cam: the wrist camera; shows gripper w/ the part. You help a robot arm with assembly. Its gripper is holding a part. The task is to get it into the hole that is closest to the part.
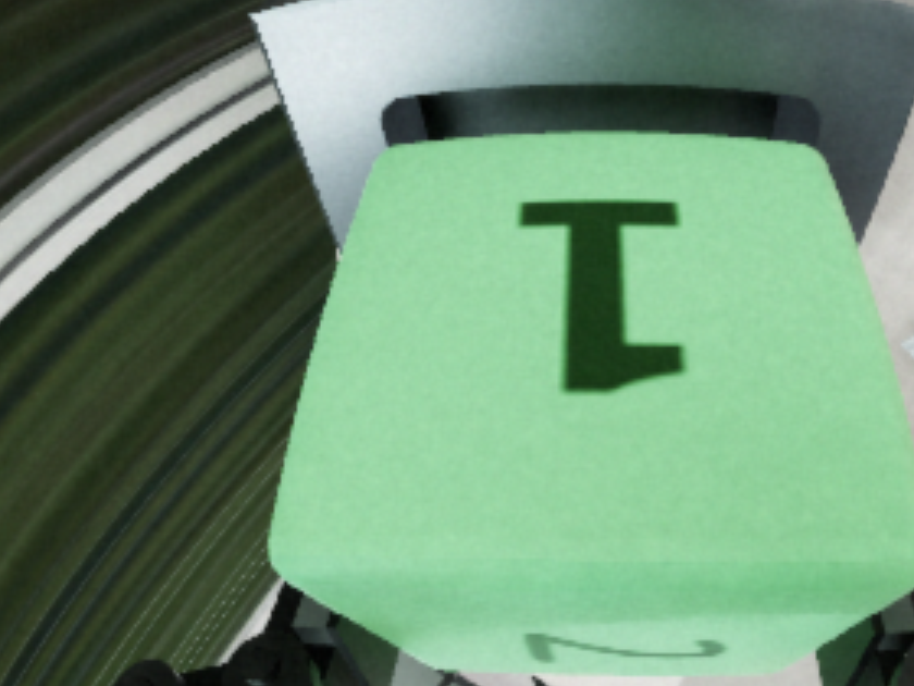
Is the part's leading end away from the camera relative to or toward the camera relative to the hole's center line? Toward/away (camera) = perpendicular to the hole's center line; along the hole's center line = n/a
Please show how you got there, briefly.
Leading end at [606, 276], hole at [606, 247]
Gap along the axis ≈ 5.1 mm
Pushed straight in, it lands at [605, 259]
Its miss has a component of 11.4 px away from the camera
Scale that way ≈ 3.66 px/mm
Offset = 11.4 / 3.66 = 3.1 mm
=> Away
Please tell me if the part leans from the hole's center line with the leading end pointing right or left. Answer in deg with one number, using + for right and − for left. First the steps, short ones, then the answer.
Leading end at [606, 276]
50 mm back along its center line: [607, 515]
If it were straight, that would be at [613, 509]
The difference has a component of 6.1 px left
At about 6.48 px/mm, that's 6.1 / 6.48 = 0.9 mm
Its rear end leans asin(0.9 / 50) = 1° that way, so its leading end points right
=> +1
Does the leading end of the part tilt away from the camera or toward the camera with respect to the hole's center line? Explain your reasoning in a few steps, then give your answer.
If it were straight, the part would be seen about 44° from end-on
It's seen about 47° from end-on
Its rear end leans 47 - 44 = 3° away from the camera, so its leading end points toward the camera
=> Toward
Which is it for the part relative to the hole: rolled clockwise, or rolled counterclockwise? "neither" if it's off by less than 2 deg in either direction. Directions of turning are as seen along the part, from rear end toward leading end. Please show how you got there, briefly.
Across its leading end, its midline runs from [424, 282] to [786, 283]
Matched to the hole, that would run from [424, 280] to [785, 284]
So it's rolled about 1° counterclockwise
=> neither
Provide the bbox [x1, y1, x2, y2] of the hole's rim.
[375, 100, 837, 363]
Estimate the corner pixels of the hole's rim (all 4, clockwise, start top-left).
[375, 100], [837, 101], [756, 362], [449, 363]
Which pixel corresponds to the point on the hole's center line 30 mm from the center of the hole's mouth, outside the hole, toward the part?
[612, 365]
